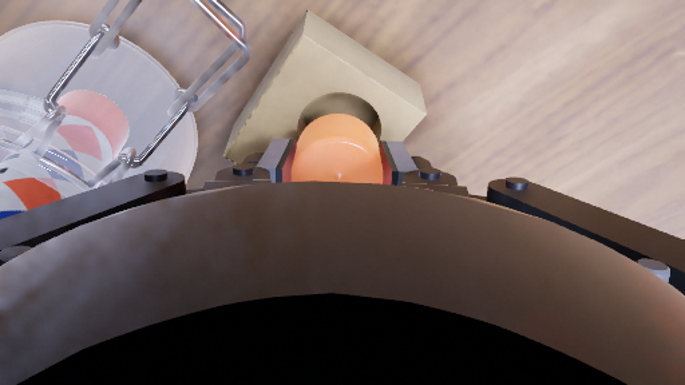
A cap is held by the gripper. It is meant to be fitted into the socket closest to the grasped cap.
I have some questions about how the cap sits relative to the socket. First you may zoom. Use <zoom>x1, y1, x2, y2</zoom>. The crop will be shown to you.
<zoom>250, 50, 440, 240</zoom>
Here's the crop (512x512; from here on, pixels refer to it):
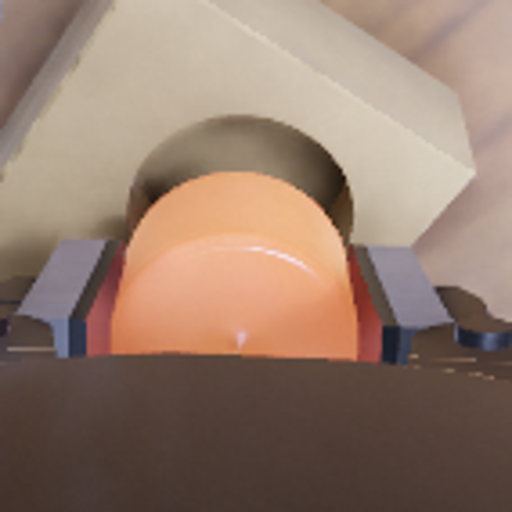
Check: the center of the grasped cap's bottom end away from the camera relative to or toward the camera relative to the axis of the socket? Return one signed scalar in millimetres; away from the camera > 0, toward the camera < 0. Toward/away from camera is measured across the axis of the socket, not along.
4
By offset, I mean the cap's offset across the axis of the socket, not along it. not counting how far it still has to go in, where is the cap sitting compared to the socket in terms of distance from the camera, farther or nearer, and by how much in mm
farther, 4 mm
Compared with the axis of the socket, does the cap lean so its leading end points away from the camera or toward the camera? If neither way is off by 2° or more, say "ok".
Away
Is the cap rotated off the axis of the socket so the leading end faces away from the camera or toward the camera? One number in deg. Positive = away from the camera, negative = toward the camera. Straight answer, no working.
15
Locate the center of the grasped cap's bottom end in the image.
(236, 280)
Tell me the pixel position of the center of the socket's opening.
(240, 217)
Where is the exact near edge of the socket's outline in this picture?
(243, 115)
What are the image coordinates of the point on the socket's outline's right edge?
(353, 220)
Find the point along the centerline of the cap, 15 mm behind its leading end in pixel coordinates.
(234, 323)
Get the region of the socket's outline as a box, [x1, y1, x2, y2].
[127, 115, 353, 309]
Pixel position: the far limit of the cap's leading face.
(232, 383)
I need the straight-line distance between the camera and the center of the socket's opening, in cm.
17.8 cm
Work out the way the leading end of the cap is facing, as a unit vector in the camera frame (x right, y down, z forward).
[0.00, -0.39, 0.92]
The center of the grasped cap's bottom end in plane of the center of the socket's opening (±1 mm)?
No
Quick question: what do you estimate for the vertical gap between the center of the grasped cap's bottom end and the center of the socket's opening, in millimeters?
9
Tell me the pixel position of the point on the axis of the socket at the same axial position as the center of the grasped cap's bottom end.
(239, 254)
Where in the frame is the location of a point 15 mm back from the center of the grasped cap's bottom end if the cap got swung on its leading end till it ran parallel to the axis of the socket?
(233, 354)
